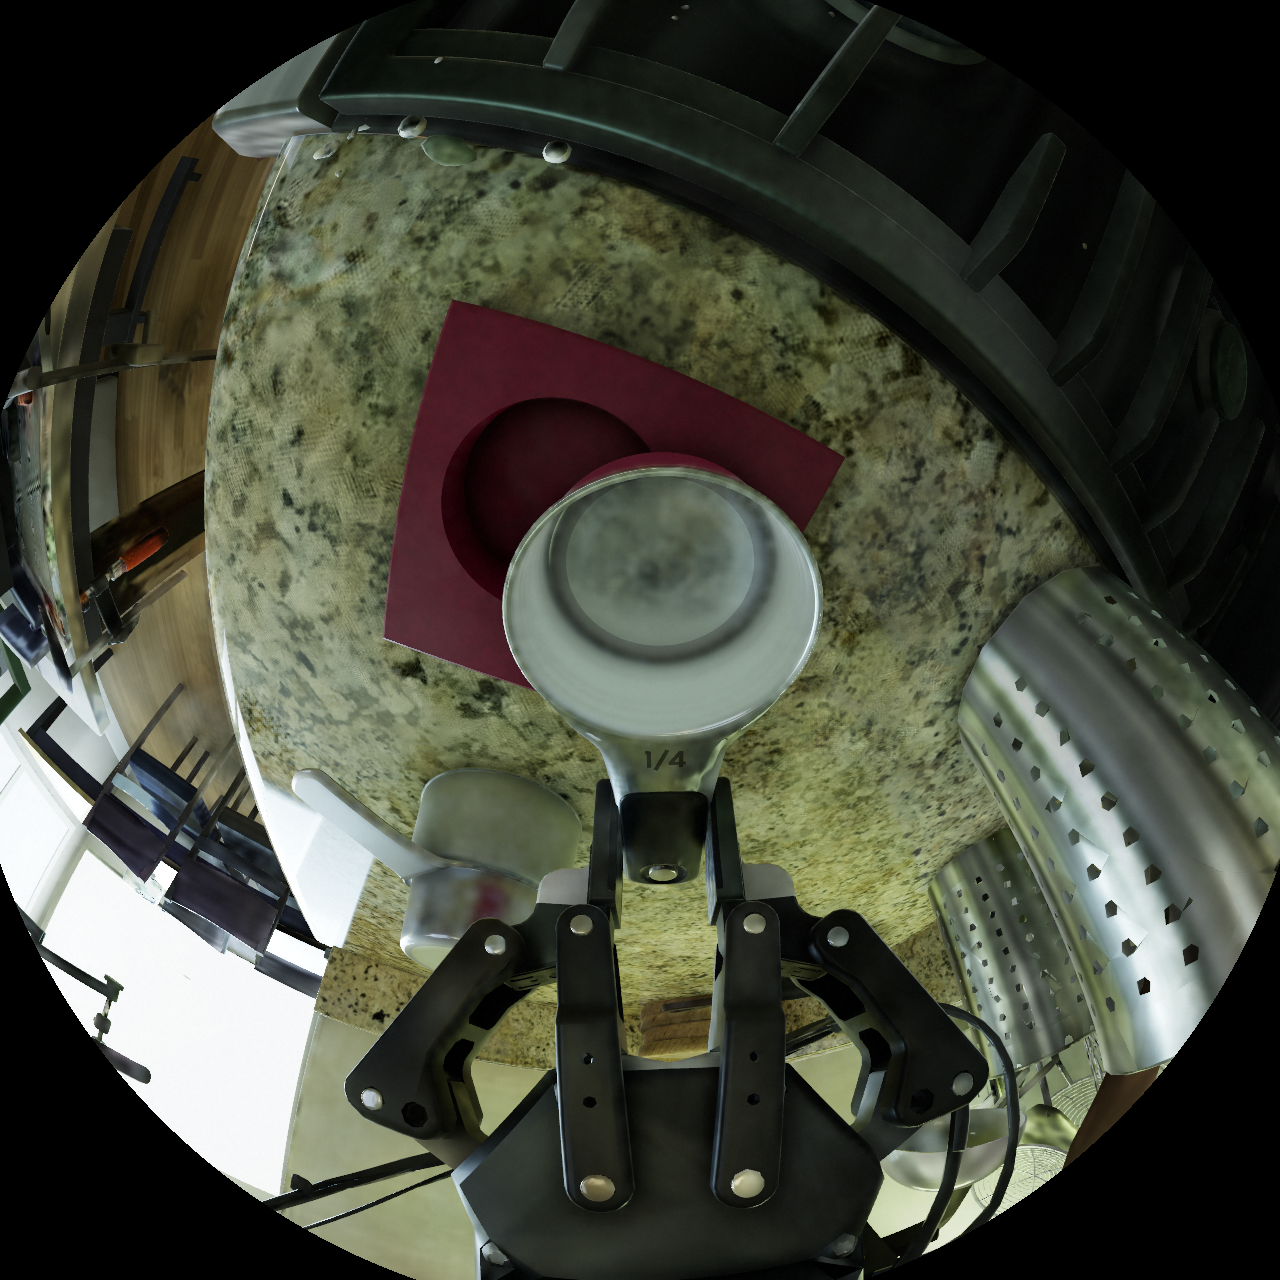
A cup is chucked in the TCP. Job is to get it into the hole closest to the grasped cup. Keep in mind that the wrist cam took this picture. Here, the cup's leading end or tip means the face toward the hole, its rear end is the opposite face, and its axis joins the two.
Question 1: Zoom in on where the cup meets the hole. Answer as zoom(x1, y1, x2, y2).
zoom(300, 130, 1020, 850)
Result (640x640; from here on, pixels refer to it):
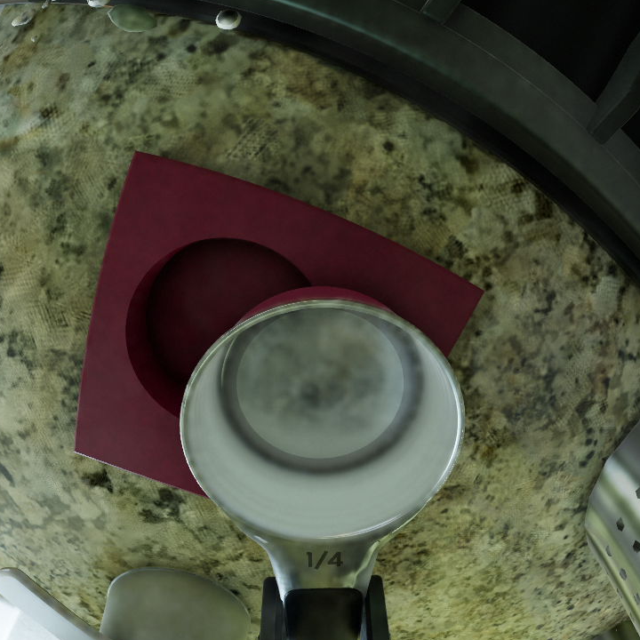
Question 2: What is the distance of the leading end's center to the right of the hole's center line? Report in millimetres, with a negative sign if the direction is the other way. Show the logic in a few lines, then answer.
Leading end at (320, 388), hole at (222, 341)
Gap along the axis ≈ 11.6 mm
Pushed straight in, it lands at (318, 371)
Its miss has a component of 99.8 px to the right
Scale that way ≈ 3.62 px/mm
Offset = 99.8 / 3.62 = 27.6 mm
Answer: +27.6
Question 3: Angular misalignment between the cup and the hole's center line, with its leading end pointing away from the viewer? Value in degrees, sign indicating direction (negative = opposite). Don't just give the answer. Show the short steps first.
If it were straight, the cup would be seen about 25° from end-on
It's seen about 26° from end-on
Its rear end leans 26 - 25 = 1° away from the viewer, so its leading end points toward the viewer
Answer: -1
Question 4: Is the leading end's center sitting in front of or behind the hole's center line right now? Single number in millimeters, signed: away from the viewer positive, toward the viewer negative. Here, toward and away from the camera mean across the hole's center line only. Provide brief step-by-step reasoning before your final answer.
Leading end at (320, 388), hole at (222, 341)
Gap along the axis ≈ 11.6 mm
Pushed straight in, it lands at (318, 371)
Its miss has a component of 12.9 px away from the viewer
Scale that way ≈ 3.36 px/mm
Offset = 12.9 / 3.36 = 3.8 mm
Answer: +3.8
